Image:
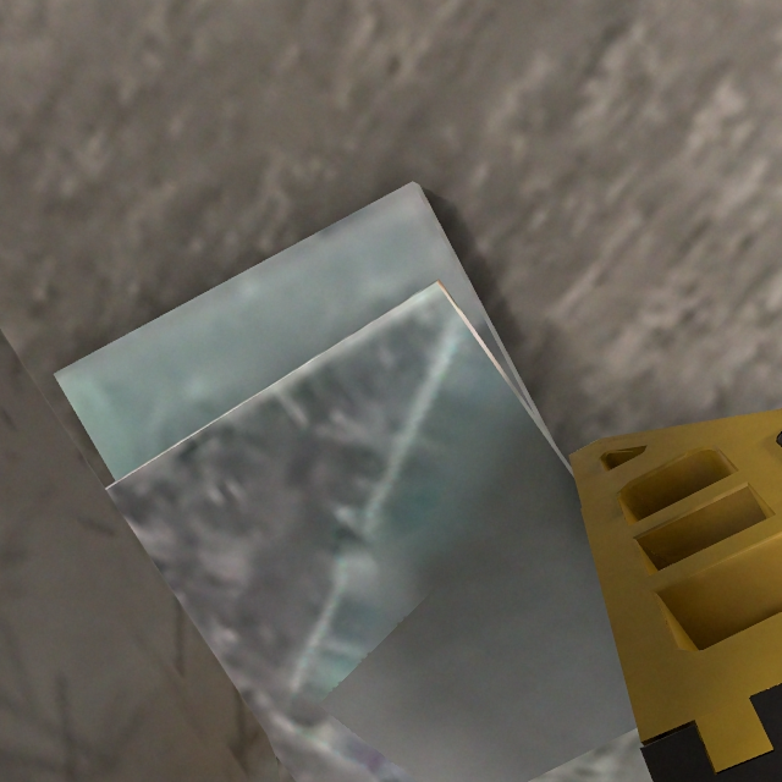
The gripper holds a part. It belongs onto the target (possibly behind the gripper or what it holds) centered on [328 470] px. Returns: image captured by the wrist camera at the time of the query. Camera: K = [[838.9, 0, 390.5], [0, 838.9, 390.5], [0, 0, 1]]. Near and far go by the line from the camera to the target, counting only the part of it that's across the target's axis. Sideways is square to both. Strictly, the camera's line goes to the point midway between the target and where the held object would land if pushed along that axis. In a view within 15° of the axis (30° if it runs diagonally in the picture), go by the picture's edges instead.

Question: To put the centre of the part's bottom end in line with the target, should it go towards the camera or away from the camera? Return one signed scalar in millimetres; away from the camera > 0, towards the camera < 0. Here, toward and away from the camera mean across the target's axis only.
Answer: -9.4
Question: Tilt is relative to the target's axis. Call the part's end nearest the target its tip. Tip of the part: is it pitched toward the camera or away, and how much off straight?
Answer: Toward, 7.8°
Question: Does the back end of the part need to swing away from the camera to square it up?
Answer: No
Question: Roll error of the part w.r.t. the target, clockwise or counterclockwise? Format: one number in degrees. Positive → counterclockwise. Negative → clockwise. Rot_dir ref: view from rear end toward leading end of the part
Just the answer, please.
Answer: +4.1
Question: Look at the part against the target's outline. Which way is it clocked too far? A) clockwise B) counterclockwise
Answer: B
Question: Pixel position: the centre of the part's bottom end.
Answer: x=404, y=595
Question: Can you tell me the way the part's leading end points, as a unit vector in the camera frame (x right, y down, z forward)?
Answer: [0.14, -0.31, 0.94]
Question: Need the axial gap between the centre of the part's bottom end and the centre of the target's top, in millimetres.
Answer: 13.1 mm
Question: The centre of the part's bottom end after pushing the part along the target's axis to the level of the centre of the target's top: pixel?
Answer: x=411, y=561
